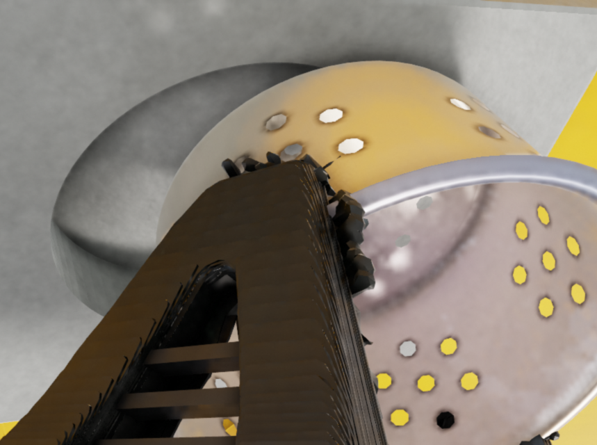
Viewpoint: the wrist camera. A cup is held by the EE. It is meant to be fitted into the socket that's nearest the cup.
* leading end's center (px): (331, 212)
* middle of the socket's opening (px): (238, 216)
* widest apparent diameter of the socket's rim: 369 px
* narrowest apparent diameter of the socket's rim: 250 px
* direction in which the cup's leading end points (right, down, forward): [-0.29, -0.65, 0.70]
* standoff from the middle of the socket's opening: 9 mm
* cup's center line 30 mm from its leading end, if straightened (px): (405, 355)
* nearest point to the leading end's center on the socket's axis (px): (252, 251)
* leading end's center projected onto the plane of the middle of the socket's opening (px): (313, 178)
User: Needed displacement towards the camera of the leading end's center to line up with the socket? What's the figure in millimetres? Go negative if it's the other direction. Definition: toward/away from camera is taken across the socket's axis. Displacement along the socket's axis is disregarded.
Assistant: -1
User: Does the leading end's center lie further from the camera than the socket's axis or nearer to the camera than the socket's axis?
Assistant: nearer
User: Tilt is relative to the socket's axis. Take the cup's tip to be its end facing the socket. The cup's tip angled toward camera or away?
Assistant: away
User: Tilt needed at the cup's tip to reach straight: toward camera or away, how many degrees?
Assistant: Toward, 5°
